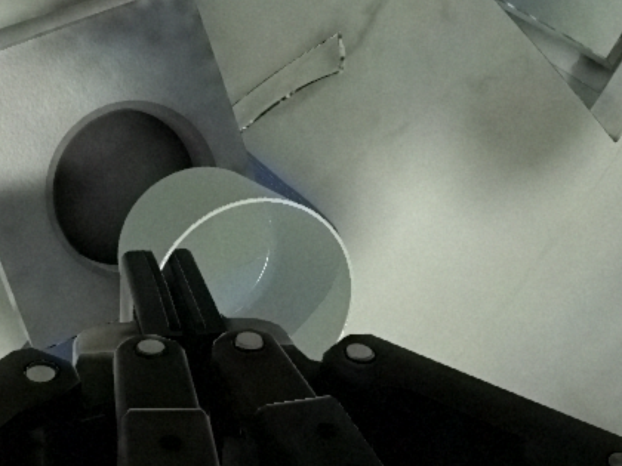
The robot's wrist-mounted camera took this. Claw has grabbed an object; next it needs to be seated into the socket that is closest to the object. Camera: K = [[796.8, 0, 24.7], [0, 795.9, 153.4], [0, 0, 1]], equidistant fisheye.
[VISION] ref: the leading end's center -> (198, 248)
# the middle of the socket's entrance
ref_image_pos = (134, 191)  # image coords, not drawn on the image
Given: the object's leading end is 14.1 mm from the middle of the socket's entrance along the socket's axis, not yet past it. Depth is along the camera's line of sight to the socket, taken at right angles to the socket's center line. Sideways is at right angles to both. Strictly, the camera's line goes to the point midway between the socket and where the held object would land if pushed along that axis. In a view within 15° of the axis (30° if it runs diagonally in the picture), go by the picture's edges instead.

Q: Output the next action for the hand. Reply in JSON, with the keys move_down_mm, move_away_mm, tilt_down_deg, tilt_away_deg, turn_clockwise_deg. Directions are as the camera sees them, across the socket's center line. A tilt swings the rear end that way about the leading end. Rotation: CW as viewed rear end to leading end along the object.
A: {"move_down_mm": -8.4, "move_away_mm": -18.3, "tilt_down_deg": -8, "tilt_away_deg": 3, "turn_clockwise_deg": 0}
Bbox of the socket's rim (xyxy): [52, 107, 212, 273]
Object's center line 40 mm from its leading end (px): (244, 295)
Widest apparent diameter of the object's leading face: 164 px
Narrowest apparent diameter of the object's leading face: 151 px
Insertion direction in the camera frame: [-0.15, -0.04, 0.99]
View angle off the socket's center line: 17 degrees
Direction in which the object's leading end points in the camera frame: [-0.05, -0.15, 0.99]
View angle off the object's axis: 22 degrees
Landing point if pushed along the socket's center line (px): (181, 240)
